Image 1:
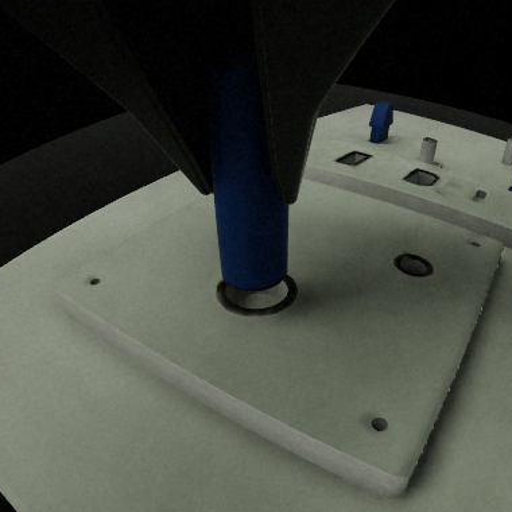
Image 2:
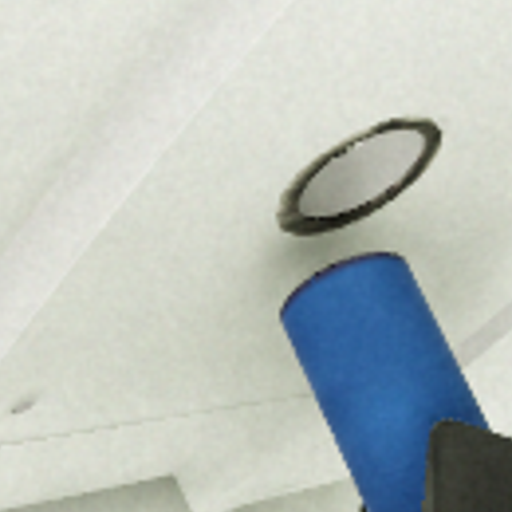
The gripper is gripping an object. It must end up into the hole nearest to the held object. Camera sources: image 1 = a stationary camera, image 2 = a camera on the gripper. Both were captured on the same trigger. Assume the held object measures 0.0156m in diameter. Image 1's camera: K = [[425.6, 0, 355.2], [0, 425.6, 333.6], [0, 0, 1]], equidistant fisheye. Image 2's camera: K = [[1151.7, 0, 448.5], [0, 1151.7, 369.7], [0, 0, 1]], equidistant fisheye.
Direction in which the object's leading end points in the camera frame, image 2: [-0.43, -0.85, 0.30]

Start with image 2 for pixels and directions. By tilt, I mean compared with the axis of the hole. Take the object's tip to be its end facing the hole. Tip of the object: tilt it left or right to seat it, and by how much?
Left by 5°

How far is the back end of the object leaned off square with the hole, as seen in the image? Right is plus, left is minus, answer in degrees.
-5°
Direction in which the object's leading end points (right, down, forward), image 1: [-0.12, 0.67, 0.73]
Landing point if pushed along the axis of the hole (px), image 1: (255, 310)
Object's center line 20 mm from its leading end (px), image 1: (251, 196)
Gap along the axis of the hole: 12.2 mm
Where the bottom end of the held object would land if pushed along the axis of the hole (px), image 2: (292, 203)
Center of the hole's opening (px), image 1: (256, 288)
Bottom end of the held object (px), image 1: (254, 271)
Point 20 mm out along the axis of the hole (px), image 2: (448, 314)

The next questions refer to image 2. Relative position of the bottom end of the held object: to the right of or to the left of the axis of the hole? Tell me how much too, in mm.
8.7 mm left
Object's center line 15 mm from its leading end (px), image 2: (397, 404)

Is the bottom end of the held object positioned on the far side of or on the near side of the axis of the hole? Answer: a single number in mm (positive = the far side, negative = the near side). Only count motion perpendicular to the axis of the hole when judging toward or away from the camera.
-3.8

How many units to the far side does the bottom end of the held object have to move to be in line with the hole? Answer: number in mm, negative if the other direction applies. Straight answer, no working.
3.8
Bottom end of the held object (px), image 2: (342, 288)
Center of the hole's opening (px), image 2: (363, 177)
